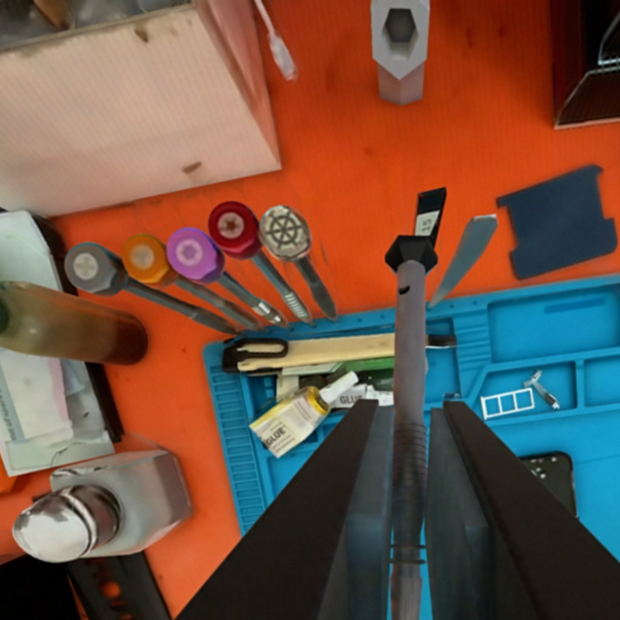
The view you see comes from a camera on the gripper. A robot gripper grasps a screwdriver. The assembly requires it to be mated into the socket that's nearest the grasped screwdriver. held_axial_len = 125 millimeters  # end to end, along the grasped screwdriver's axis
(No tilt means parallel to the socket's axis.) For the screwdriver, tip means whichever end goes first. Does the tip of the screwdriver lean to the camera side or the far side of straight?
It leans to the camera side, by 5°.
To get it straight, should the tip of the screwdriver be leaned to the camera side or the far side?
Lean it 5° to the far side.
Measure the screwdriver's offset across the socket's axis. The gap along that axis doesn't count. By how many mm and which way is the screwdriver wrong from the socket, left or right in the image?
6.9 mm right
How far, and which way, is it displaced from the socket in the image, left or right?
6.9 mm right
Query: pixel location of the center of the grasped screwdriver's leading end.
(411, 253)
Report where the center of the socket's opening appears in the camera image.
(399, 35)
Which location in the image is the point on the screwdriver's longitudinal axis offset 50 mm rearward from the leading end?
(408, 410)
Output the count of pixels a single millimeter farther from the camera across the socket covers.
3.2
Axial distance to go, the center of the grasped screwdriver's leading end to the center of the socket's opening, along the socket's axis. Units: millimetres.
145.3 mm
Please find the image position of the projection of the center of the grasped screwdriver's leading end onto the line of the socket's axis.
(387, 252)
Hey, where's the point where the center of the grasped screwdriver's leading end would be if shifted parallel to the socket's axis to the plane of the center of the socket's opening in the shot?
(414, 36)
